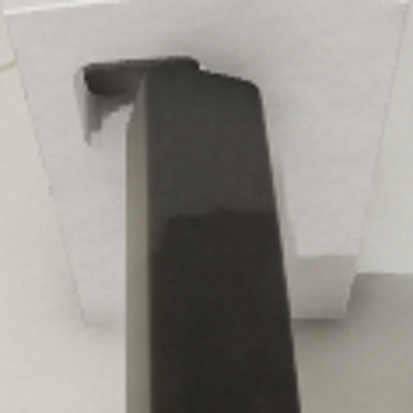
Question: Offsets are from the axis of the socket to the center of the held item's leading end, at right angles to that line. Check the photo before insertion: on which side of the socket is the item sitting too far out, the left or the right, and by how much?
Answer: The right, 9.4 mm
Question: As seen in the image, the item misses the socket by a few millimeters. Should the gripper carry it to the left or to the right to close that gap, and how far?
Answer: To the left, 9.4 mm
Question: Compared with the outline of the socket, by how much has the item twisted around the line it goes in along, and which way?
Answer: Clockwise, 18°.
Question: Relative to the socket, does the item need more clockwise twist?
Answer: No.
